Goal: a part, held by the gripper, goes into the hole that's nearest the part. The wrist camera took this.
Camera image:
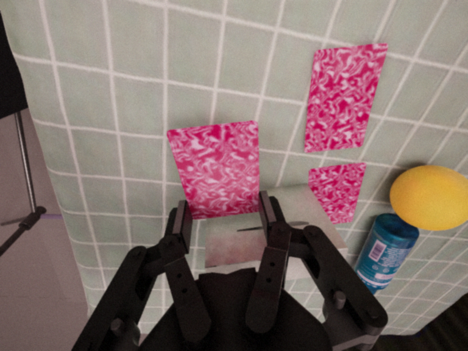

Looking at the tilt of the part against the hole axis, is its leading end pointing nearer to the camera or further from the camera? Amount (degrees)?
7° further
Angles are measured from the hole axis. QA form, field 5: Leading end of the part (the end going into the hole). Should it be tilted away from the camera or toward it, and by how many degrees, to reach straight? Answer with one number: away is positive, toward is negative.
-7°
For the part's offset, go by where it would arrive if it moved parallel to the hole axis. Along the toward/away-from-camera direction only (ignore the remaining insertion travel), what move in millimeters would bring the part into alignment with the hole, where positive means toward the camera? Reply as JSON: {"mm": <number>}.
{"mm": 4}
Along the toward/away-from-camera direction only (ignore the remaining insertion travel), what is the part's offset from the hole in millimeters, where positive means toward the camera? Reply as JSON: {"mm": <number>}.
{"mm": -4}
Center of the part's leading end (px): (226, 216)
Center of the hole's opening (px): (272, 225)
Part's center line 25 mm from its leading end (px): (223, 195)
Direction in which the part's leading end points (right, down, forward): [0.07, 0.75, 0.65]
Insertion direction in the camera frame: [0.09, 0.83, 0.55]
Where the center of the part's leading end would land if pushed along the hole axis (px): (227, 225)
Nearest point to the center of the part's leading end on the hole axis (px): (272, 216)
